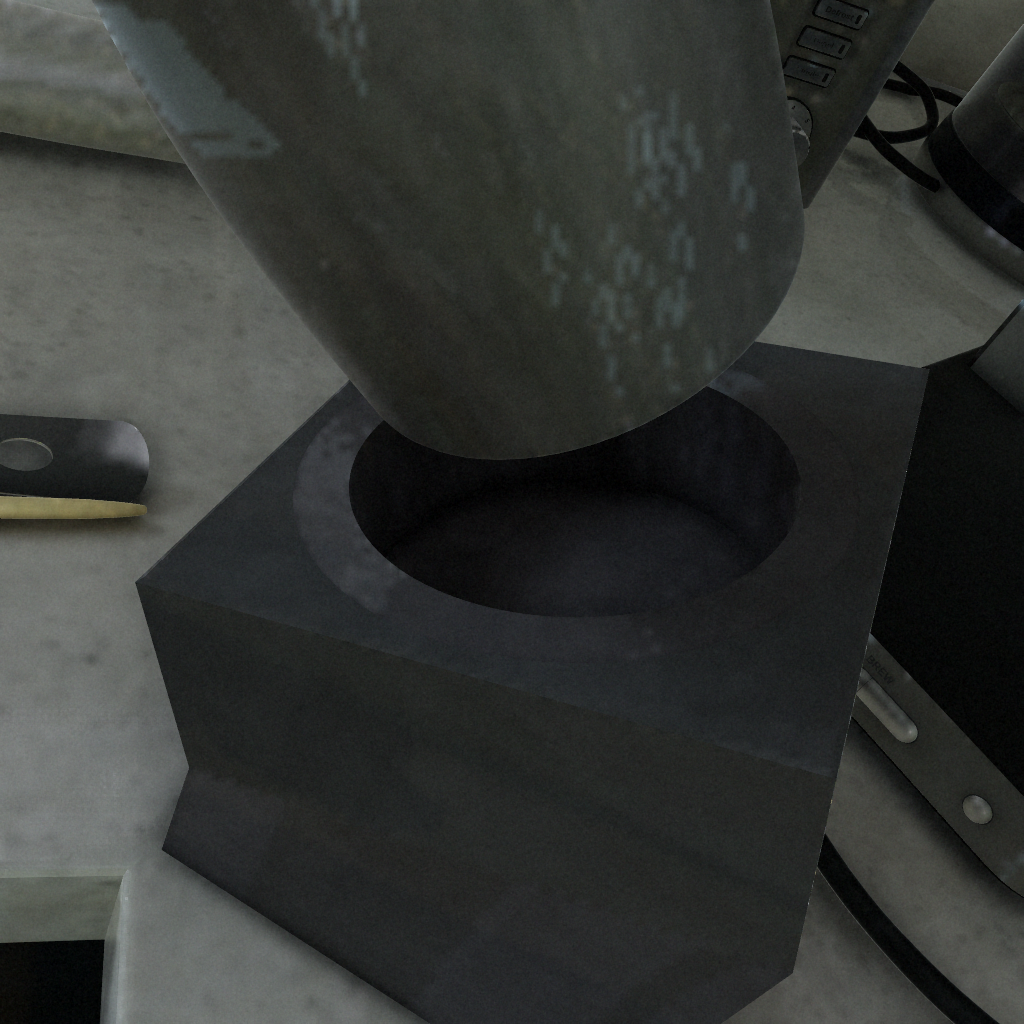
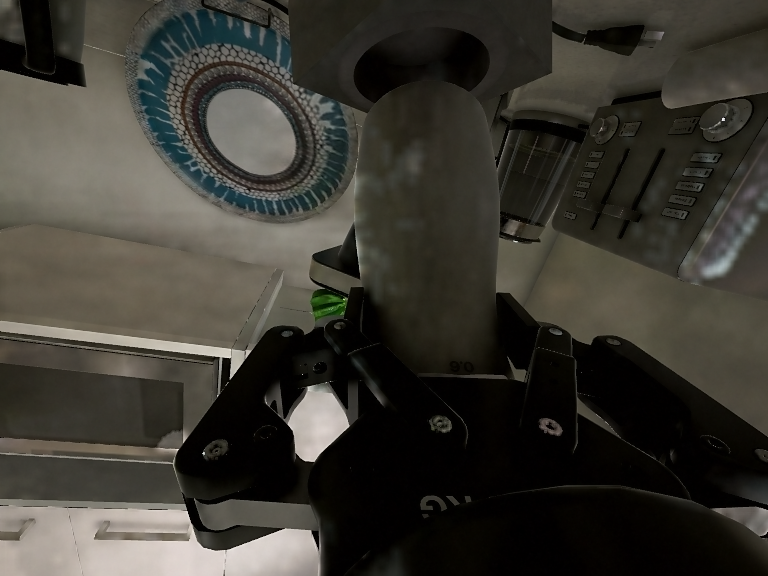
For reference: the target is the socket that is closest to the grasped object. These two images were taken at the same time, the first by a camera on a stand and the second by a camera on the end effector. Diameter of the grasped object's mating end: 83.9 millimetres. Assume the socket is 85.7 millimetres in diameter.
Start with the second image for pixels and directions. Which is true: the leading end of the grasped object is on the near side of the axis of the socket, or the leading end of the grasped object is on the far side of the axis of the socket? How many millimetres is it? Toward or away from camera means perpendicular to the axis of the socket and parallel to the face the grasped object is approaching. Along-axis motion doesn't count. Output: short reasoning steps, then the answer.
The second image: leading end at (422, 135), socket at (419, 77)
The first image: leading end at (574, 292), socket at (572, 468)
Let g be the gap along the axis, d the offset away from the second image's camera, and s the offset to the right in the second image
s ≈ 0.6 mm
In the second image it looks 32.0 mm out along the axis: 0.88 g + 0.48 d = 32.0
In the first image it looks 0.0 mm across the axis (right is positive): 0.85 d - 0.53 s = 0.0
Solving: g = 36.2 mm, d = 0.4 mm
So: far side, 0.4 mm
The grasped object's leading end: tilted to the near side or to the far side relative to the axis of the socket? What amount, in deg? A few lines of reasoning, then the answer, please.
If it were straight, the grasped object would be seen about 69° from end-on
It's seen about 45° from end-on
Its rear end leans 69 - 45 = 24° to the near side, so its leading end points to the far side
So: far side, 24°
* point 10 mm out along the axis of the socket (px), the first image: (573, 424)
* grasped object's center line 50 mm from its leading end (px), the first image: (455, 30)
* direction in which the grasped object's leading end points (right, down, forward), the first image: [0.38, 0.61, 0.70]
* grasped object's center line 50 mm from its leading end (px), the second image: (424, 200)
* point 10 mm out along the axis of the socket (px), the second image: (420, 93)
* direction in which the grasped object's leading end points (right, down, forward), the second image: [0.02, -0.94, 0.33]
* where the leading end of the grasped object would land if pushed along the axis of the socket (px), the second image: (420, 77)
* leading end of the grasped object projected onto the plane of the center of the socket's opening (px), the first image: (572, 466)
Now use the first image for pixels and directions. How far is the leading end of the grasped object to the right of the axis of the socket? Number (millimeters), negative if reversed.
0.0
